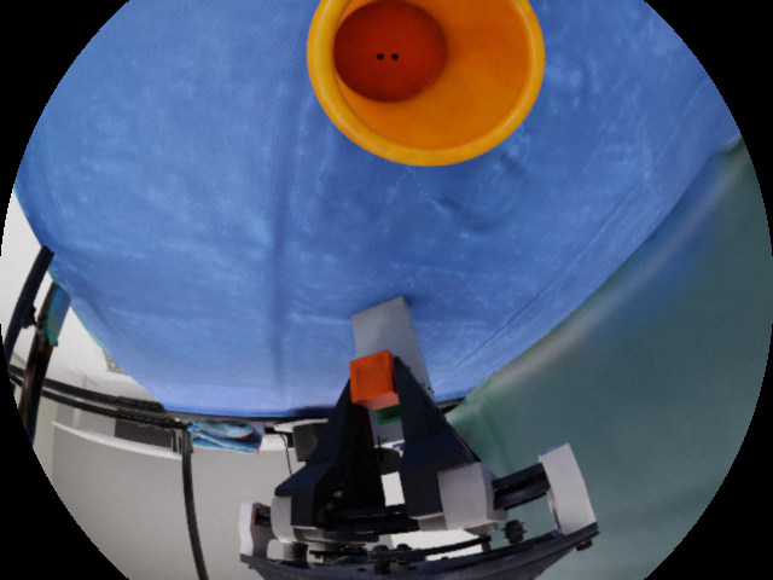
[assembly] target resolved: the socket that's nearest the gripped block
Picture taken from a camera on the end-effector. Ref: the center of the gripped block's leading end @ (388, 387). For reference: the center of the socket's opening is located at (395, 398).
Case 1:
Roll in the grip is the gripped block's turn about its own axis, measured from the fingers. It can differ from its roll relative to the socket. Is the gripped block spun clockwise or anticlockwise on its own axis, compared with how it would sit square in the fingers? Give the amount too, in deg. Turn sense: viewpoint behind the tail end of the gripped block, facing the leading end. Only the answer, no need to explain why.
Clockwise, 5°
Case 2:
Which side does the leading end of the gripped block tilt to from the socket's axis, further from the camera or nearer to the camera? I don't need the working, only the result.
Nearer
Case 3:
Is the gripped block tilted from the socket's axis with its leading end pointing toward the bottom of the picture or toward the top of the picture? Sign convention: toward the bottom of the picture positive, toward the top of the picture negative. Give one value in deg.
1
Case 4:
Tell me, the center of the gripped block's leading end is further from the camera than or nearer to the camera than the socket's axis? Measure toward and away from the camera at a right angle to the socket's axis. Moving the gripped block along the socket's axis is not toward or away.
Nearer
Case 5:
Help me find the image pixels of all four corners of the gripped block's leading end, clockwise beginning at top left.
(369, 373), (404, 363), (411, 401), (372, 410)
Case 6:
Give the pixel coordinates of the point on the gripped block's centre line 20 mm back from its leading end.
(373, 378)
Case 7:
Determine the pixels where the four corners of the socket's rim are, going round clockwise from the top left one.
(375, 386), (408, 376), (417, 411), (382, 420)
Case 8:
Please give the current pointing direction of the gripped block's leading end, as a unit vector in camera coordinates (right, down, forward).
[0.44, 0.54, 0.72]
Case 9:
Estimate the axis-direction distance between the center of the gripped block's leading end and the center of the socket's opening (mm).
27.5 mm
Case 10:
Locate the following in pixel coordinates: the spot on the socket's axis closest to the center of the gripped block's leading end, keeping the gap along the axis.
(380, 392)
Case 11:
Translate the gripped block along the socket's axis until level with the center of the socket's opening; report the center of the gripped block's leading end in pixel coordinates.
(402, 394)
